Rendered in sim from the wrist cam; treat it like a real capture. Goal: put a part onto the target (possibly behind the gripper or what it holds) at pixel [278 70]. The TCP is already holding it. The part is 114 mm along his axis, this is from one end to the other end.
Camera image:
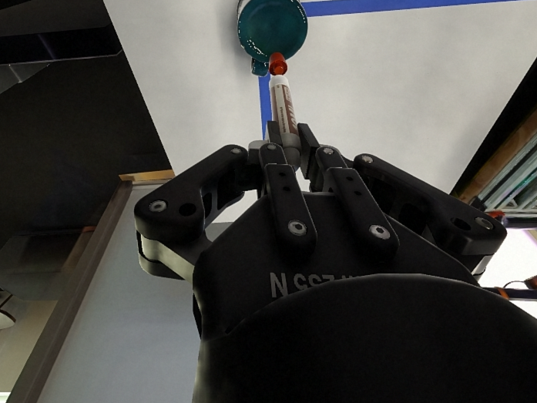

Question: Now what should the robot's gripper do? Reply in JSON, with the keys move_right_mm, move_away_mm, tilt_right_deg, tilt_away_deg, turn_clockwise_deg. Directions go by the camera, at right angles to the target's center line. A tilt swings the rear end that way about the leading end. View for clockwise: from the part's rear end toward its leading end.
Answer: {"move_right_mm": 2.5, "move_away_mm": -4.0, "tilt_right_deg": 1, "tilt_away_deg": 0, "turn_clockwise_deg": 0}
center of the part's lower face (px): x=278, y=83
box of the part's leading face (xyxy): [269, 74, 288, 91]
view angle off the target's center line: 27 degrees
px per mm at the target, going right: 1.0
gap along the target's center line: 16.4 mm
